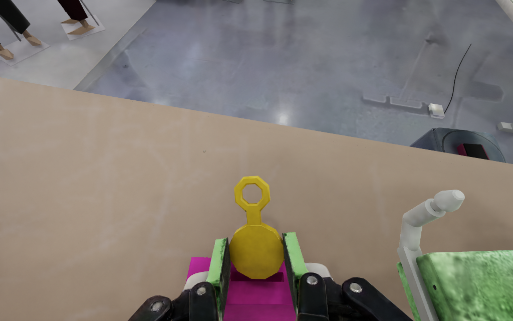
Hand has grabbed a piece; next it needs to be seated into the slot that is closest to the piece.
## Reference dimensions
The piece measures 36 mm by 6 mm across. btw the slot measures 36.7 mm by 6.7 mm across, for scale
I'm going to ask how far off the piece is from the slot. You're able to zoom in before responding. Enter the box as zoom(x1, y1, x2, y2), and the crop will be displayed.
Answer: zoom(200, 130, 360, 290)
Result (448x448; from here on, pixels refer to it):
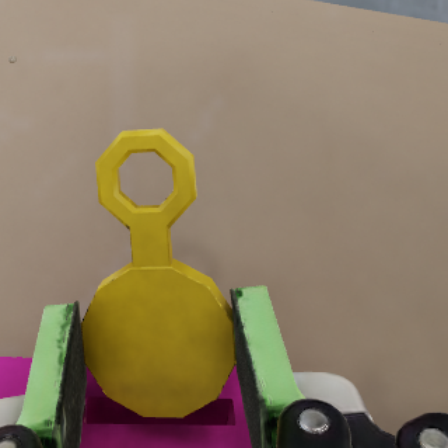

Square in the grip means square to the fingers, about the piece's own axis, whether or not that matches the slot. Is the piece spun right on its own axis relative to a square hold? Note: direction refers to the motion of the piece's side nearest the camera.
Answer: no

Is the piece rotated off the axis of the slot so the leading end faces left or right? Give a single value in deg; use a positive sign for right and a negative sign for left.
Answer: 12

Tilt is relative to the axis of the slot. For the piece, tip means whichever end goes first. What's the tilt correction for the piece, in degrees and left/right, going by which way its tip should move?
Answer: 12° left

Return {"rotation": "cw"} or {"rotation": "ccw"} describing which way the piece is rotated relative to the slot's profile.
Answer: {"rotation": "cw"}

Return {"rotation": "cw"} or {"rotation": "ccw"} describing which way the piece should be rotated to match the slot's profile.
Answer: {"rotation": "ccw"}

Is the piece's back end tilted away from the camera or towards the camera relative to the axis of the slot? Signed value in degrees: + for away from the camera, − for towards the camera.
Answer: 29

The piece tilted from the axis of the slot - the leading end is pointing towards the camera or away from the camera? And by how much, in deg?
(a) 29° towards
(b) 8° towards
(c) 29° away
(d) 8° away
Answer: a

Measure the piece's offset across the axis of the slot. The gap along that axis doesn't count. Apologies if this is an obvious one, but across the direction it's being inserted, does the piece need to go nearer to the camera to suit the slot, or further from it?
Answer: further

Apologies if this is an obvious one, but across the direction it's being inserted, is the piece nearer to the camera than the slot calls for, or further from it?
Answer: nearer

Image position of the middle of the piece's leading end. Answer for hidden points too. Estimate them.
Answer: (164, 410)

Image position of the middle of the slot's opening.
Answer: (160, 410)

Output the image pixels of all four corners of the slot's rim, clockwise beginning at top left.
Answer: (86, 396), (232, 398), (236, 425), (84, 423)

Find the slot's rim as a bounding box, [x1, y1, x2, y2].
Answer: [84, 396, 236, 425]

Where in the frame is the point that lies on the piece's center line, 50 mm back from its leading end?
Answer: (148, 204)

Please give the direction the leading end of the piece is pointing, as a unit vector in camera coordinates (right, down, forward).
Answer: [0.08, 0.99, 0.06]

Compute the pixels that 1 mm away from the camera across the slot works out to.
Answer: 4.0

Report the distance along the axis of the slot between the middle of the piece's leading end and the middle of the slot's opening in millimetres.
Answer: 4 mm

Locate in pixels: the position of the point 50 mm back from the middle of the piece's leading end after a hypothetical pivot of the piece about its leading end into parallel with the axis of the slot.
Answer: (185, 270)

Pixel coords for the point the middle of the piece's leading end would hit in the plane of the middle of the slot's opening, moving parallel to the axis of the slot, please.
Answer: (163, 420)
